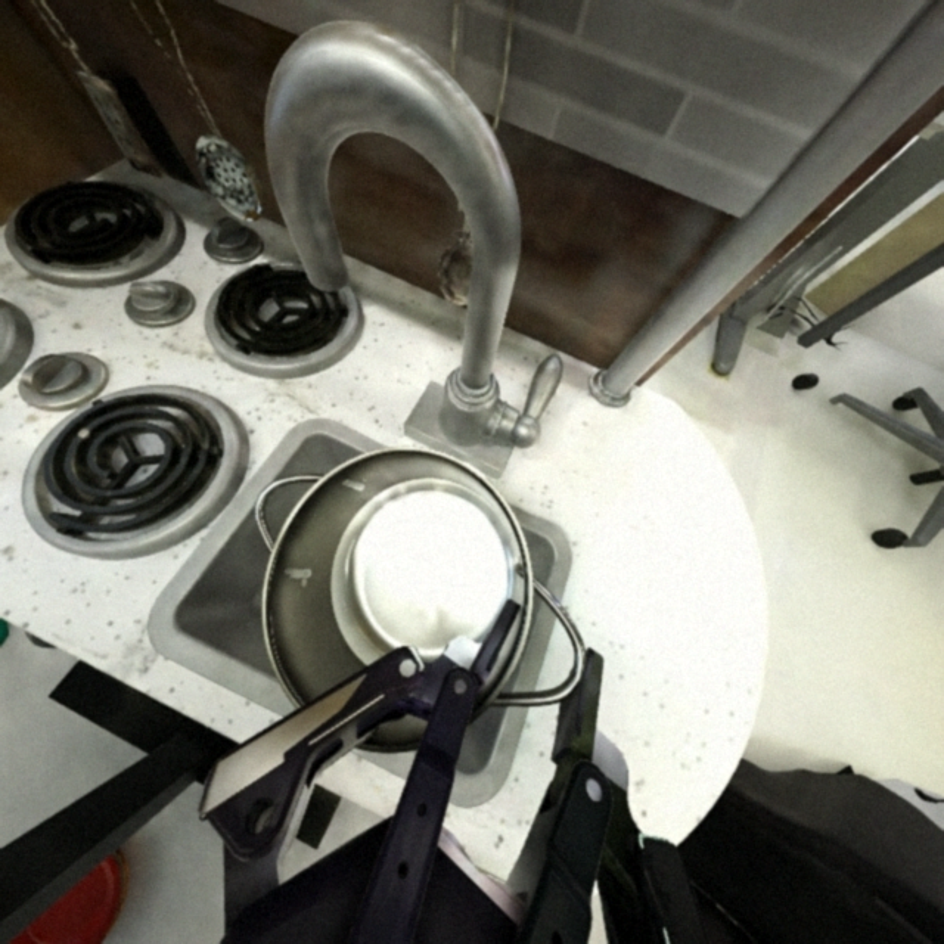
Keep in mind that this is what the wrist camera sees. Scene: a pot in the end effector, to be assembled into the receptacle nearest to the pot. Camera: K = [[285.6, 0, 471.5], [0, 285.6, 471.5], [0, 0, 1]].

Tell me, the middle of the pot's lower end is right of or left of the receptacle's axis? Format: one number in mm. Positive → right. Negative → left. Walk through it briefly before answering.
Leading end at (429, 570), receptacle at (384, 579)
Gap along the axis ≈ 25.6 mm
Pushed straight in, it lands at (429, 570)
Its miss has a component of 44.4 px right
Scale that way ≈ 1.39 px/mm
Offset = 44.4 / 1.39 = 31.9 mm
Final answer: 31.9
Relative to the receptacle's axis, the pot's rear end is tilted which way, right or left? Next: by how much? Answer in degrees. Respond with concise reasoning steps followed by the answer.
Leading end at (429, 570)
50 mm back along its center line: (397, 576)
If it were straight, that would be at (426, 570)
The difference has a component of 29.2 px left
At about 2.06 px/mm, that's 29.2 / 2.06 = 14.2 mm
Its rear end leans asin(14.2 / 50) = 16° that way, so its leading end points right
Final answer: 16 degrees left
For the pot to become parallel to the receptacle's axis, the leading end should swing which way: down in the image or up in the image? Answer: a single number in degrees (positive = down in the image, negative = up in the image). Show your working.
Leading end at (429, 570)
50 mm back along its center line: (397, 576)
If it were straight, that would be at (426, 570)
The difference has a component of 5.9 px down in the image
At about 2.15 px/mm, that's 5.9 / 2.15 = 2.7 mm
Its rear end leans asin(2.7 / 50) = 3° that way, so its leading end points up in the image
Final answer: 3
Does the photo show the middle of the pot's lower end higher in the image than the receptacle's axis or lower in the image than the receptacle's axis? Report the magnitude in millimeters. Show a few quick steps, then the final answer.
Leading end at (429, 570), receptacle at (384, 579)
Gap along the axis ≈ 25.6 mm
Pushed straight in, it lands at (429, 570)
Its miss has a component of 8.9 px up in the image
Scale that way ≈ 1.45 px/mm
Offset = 8.9 / 1.45 = 6.1 mm
Final answer: 6.1 mm higher
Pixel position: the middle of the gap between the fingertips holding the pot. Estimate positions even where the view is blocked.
(546, 634)
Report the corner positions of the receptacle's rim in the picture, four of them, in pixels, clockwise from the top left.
(312, 427), (560, 545), (482, 785), (164, 622)
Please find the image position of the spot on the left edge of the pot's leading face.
(356, 569)
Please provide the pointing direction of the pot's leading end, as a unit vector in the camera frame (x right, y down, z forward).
[0.17, 0.27, 0.95]
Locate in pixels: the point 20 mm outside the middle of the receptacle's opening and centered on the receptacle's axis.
(379, 580)
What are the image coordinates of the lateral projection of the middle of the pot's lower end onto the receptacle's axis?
(378, 580)
